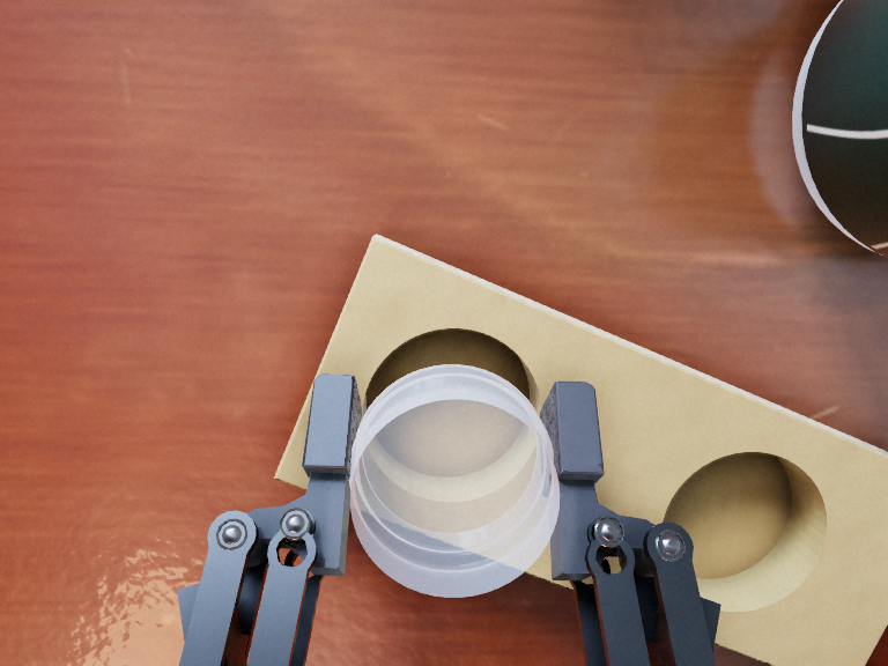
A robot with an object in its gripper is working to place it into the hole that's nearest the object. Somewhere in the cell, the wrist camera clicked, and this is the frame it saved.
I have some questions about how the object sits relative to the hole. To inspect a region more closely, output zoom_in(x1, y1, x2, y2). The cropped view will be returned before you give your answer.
zoom_in(320, 270, 670, 620)
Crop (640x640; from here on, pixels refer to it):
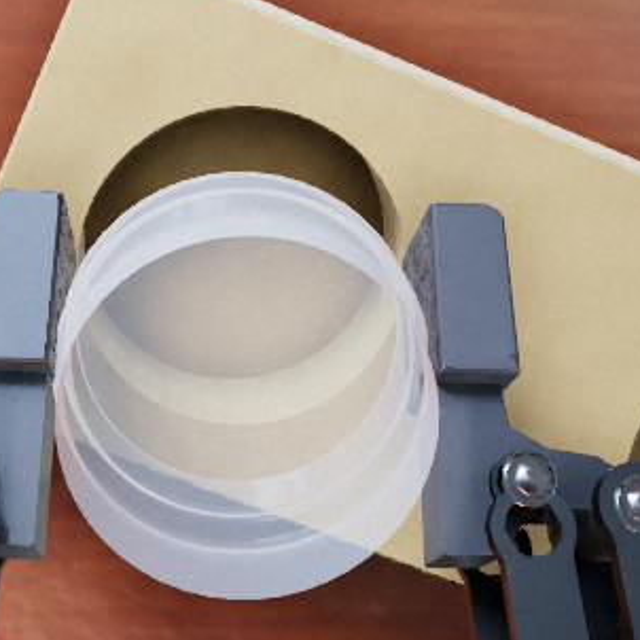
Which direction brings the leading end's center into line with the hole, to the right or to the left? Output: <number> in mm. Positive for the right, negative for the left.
+2
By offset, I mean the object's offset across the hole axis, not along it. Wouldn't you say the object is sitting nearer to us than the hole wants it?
No
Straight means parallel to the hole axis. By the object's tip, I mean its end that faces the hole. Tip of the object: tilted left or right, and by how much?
Right by 2°
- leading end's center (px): (237, 330)
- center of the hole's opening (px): (242, 268)
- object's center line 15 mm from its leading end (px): (243, 382)
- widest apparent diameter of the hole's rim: 330 px
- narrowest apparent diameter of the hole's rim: 316 px
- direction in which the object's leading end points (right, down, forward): [-0.03, -0.17, 0.99]
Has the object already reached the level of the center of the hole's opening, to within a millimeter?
no
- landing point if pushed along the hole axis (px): (231, 297)
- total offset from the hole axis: 4 mm
